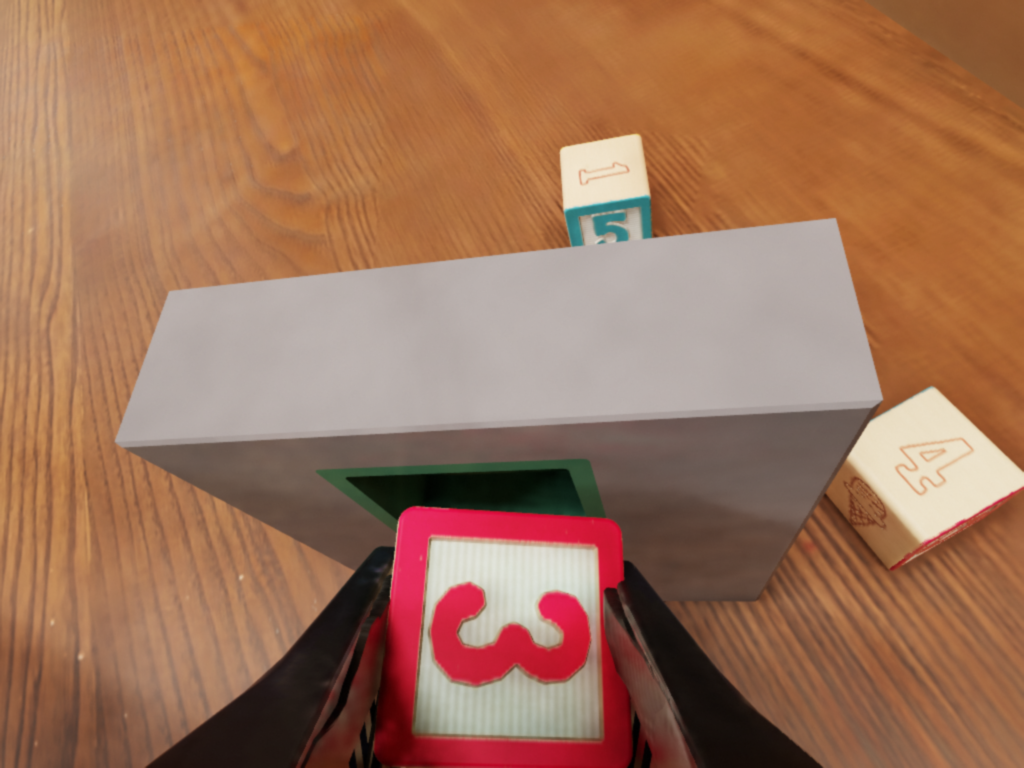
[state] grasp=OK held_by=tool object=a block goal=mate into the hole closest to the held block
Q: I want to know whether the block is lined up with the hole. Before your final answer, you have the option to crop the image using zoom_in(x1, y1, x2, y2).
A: zoom_in(220, 148, 840, 768)
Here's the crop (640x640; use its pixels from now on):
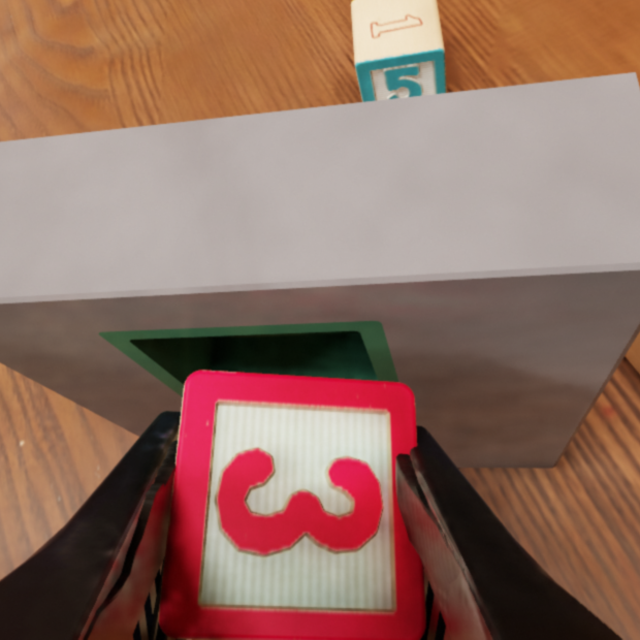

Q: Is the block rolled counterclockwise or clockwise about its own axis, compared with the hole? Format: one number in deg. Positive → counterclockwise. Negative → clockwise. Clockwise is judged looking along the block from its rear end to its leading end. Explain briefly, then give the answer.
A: Across its leading end, its midline runs from [190, 398] to [387, 409]
Matched to the hole, that would run from [196, 406] to [389, 401]
So it's rolled about 19° clockwise
Answer: -19

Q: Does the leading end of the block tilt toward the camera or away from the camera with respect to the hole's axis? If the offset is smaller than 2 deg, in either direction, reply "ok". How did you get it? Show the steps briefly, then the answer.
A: If it were straight, the block would be seen about 75° from end-on
It's seen about 76° from end-on
Its rear end leans 76 - 75 = 1° away from the camera, so its leading end points toward the camera
Answer: ok

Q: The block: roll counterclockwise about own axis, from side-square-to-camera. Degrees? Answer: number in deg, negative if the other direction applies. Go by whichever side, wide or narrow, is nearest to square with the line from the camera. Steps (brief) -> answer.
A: Across its leading end, its midline runs from [190, 398] to [387, 409]
Square to the camera, that would run from [190, 400] to [388, 407]
So it's rolled about 6° clockwise
Answer: -6

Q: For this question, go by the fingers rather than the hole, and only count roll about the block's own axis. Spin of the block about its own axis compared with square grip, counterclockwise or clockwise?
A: clockwise

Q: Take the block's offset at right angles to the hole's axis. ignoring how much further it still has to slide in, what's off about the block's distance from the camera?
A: it's too close

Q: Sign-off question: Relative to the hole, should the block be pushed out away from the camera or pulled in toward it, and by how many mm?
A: Out away from the camera, 11.4 mm

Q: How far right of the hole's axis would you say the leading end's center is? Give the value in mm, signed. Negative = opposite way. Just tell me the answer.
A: 3.4

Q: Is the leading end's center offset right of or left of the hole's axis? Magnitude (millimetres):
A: 3.4 mm right
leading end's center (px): [289, 403]
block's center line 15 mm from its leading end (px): [286, 512]
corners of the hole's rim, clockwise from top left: [127, 339], [359, 330], [385, 400], [207, 403]
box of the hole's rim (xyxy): [127, 330, 385, 403]
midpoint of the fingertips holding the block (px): [292, 453]
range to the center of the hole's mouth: 11.5 cm
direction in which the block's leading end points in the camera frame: [0.03, -0.88, 0.47]
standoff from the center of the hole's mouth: 8.0 mm
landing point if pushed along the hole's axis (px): [292, 352]
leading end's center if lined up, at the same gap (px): [267, 420]
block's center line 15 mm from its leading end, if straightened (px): [284, 512]
